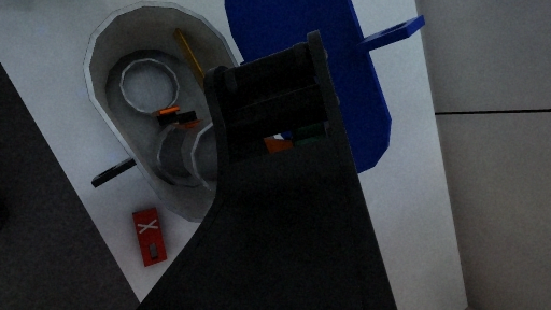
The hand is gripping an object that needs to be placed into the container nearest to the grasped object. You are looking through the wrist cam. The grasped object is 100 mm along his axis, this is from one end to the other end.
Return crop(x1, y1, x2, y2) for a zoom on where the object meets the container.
crop(140, 70, 280, 210)
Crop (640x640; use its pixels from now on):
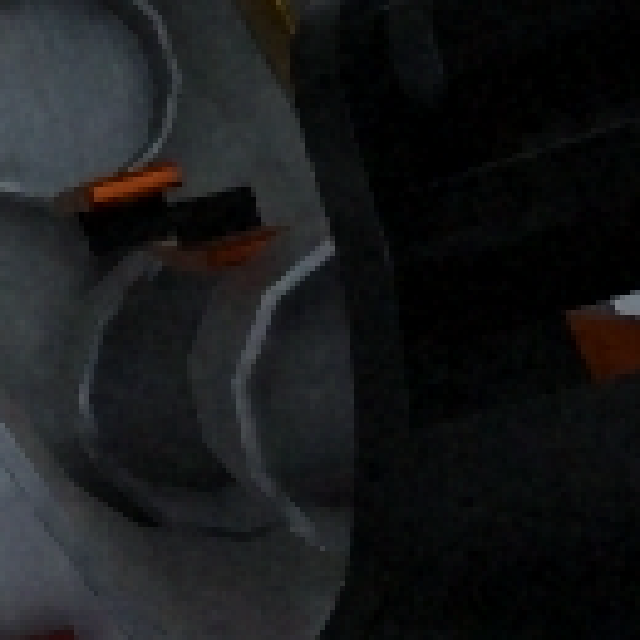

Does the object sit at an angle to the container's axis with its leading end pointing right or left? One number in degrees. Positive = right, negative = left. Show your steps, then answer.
Leading end at (343, 372)
10 mm back along its center line: (360, 377)
If it were straight, that would be at (360, 378)
The difference has a component of 0.5 px left
At about 6.49 px/mm, that's 0.5 / 6.49 = 0.1 mm
Its tail end leans asin(0.1 / 10) = 1° that way, so its leading end points right
=> 1

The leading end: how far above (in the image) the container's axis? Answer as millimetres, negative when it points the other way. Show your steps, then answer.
Leading end at (343, 372), container at (241, 391)
Gap along the axis ≈ 56.0 mm
Pushed straight in, it lands at (266, 346)
Its miss has a component of 43.8 px toward the top of the picture
Scale that way ≈ 5.08 px/mm
Offset = 43.8 / 5.08 = 8.6 mm
=> 8.6
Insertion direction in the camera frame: [-0.46, -0.10, 0.88]
